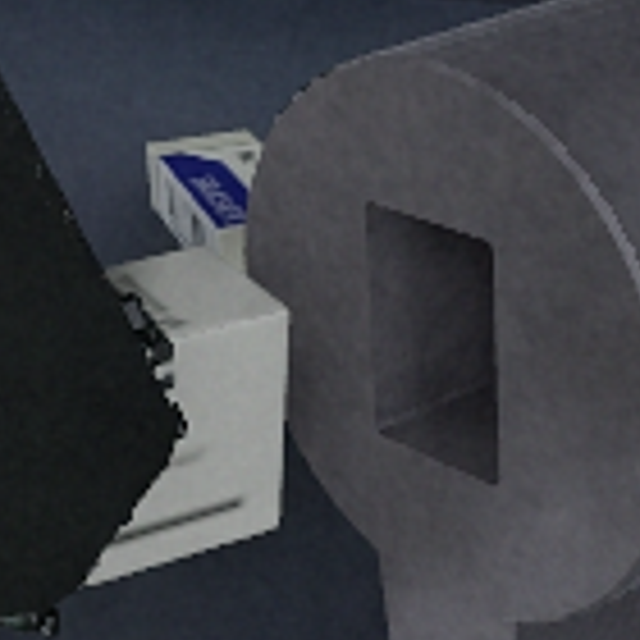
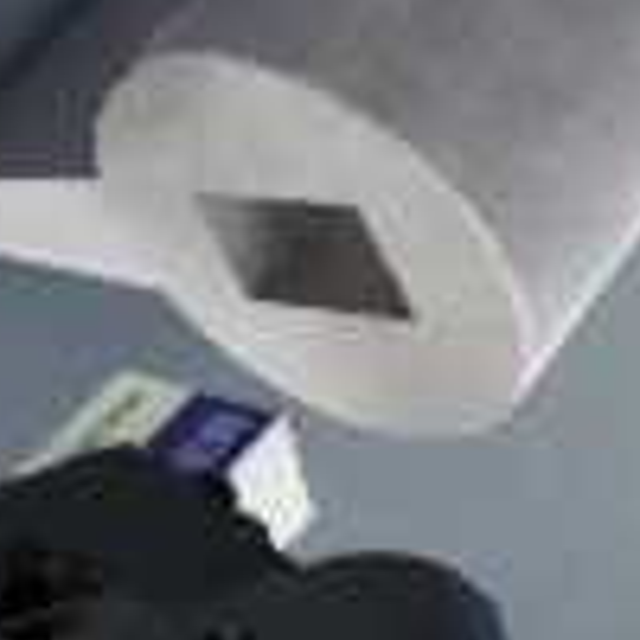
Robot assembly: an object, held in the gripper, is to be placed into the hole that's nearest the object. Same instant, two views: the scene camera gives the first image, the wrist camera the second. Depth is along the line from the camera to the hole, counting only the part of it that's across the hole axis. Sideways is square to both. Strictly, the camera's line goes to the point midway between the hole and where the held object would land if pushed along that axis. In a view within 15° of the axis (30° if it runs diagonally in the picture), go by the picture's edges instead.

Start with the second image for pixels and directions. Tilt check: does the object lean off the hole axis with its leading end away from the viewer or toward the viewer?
Away
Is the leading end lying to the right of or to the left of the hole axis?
Right
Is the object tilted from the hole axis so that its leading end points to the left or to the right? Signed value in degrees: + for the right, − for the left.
+5
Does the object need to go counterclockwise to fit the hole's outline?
Yes
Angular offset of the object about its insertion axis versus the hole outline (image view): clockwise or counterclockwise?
clockwise
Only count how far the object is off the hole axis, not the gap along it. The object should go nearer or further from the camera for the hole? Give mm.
Further, 1.6 mm.
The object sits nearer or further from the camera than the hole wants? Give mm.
Nearer, 1.6 mm.
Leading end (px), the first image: (244, 384)
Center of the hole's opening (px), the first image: (431, 342)
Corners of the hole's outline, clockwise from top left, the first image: (364, 200), (492, 242), (500, 489), (375, 432)
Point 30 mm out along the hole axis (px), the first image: (109, 473)
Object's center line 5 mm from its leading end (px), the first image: (180, 401)
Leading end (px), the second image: (217, 440)
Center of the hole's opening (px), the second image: (300, 255)
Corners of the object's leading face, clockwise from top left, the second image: (121, 366), (286, 411), (316, 516), (153, 467)
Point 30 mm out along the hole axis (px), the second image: (99, 502)
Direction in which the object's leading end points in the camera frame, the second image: [0.63, -0.54, 0.55]
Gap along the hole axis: 19.8 mm
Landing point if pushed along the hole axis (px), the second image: (345, 279)
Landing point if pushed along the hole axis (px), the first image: (451, 302)
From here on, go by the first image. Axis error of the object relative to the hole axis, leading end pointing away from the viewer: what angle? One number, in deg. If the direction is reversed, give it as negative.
-6
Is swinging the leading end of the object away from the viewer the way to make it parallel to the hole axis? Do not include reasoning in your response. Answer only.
Yes
